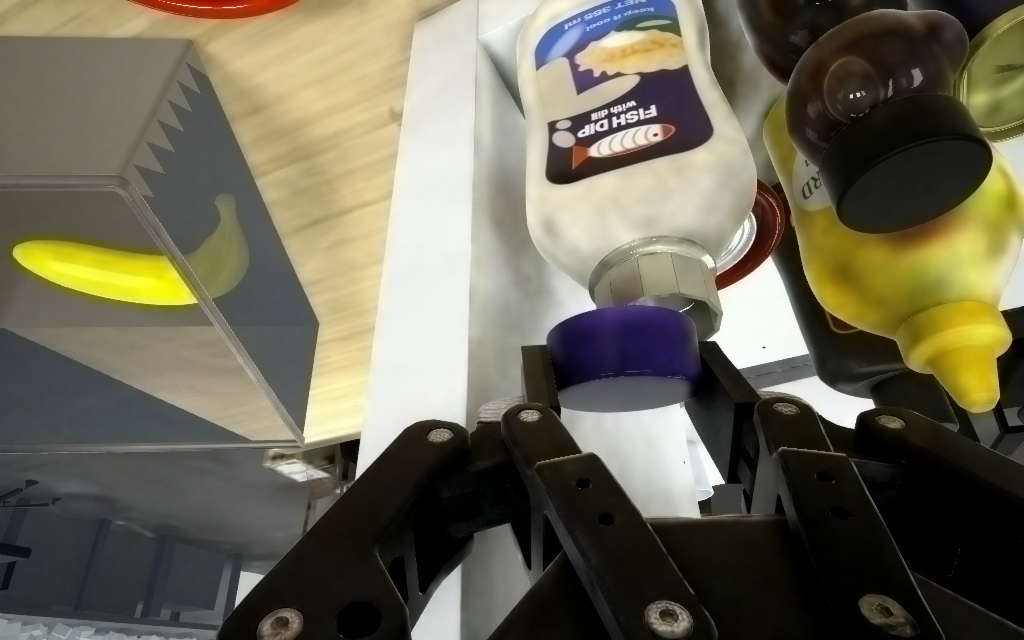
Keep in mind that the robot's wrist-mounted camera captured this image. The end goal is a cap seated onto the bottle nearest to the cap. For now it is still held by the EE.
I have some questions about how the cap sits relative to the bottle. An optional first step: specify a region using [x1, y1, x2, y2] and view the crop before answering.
[380, 90, 810, 520]
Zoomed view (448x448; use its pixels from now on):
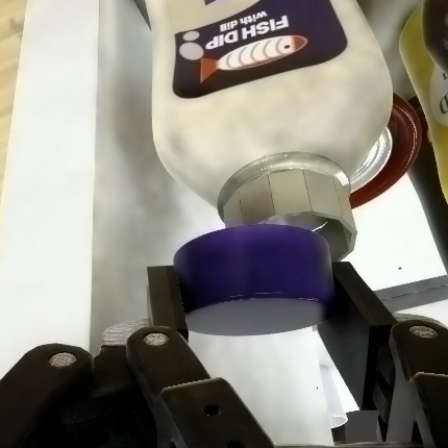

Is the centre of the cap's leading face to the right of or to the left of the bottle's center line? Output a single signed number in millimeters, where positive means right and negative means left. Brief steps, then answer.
Leading end at (248, 253), bottle at (291, 248)
Gap along the axis ≈ 7.7 mm
Pushed straight on, it lands at (244, 229)
Its miss has a component of 42.7 px left
Scale that way ≈ 3.69 px/mm
Offset = 42.7 / 3.69 = 11.6 mm
Final answer: -11.6

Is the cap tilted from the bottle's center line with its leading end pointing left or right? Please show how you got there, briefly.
Leading end at (248, 253)
10 mm back along its center line: (251, 290)
If it were straight, that would be at (253, 287)
The difference has a component of 1.9 px left
At about 3.96 px/mm, that's 1.9 / 3.96 = 0.5 mm
Its tail end leans asin(0.5 / 10) = 3° that way, so its leading end points right
Final answer: right

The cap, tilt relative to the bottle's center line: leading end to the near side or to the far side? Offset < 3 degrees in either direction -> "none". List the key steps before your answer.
If it were straight, the cap would be seen about 59° from end-on
It's seen about 71° from end-on
Its tail end leans 71 - 59 = 12° to the far side, so its leading end points to the near side
Final answer: near side

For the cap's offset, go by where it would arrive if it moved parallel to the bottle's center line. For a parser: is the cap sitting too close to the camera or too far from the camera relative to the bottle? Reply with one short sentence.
It is too close to the camera.

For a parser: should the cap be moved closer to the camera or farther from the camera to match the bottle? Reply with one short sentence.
It should be moved farther from the camera.

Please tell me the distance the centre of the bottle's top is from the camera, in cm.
18.3 cm

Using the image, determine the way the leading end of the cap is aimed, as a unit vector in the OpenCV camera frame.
[-0.03, -0.93, 0.36]
